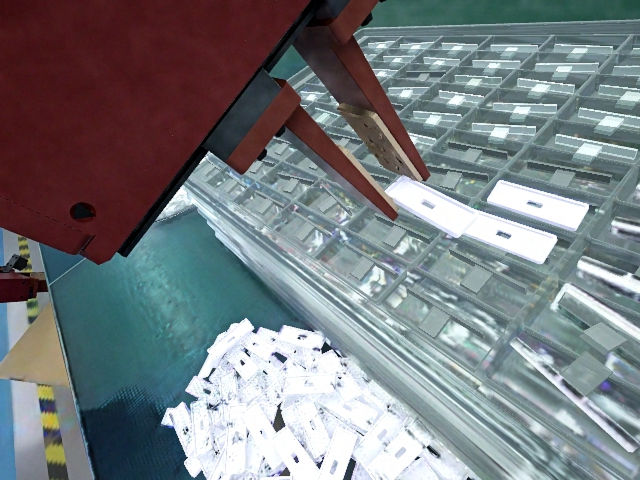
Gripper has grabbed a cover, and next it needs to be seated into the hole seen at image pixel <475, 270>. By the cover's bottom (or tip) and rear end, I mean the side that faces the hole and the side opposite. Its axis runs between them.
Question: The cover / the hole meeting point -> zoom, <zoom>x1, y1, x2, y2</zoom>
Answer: <zoom>290, 70, 640, 420</zoom>
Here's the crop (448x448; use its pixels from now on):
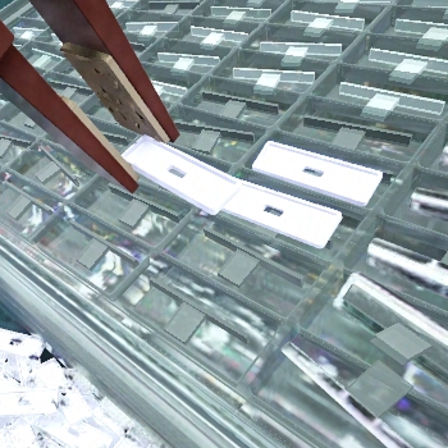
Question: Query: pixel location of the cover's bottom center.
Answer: (176, 175)
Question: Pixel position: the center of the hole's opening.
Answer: (237, 256)
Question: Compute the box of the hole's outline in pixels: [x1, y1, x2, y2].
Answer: [160, 209, 328, 318]
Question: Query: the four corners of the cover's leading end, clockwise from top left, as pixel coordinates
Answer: (120, 163), (146, 140), (243, 189), (214, 217)
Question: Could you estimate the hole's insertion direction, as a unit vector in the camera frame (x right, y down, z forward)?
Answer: [0.32, 0.66, 0.68]
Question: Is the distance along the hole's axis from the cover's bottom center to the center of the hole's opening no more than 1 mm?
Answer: no
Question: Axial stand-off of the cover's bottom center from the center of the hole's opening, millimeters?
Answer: 25 mm
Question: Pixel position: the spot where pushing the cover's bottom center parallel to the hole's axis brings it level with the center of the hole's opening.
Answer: (184, 227)
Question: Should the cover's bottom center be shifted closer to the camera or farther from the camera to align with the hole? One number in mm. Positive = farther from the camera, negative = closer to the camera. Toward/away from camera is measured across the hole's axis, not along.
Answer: -13
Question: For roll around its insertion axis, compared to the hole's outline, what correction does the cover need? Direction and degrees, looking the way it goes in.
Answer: Counterclockwise 5°
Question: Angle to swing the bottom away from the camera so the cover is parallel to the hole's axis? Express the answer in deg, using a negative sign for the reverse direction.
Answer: -5
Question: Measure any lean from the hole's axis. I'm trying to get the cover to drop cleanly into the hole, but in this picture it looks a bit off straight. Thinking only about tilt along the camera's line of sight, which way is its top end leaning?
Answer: Toward the camera
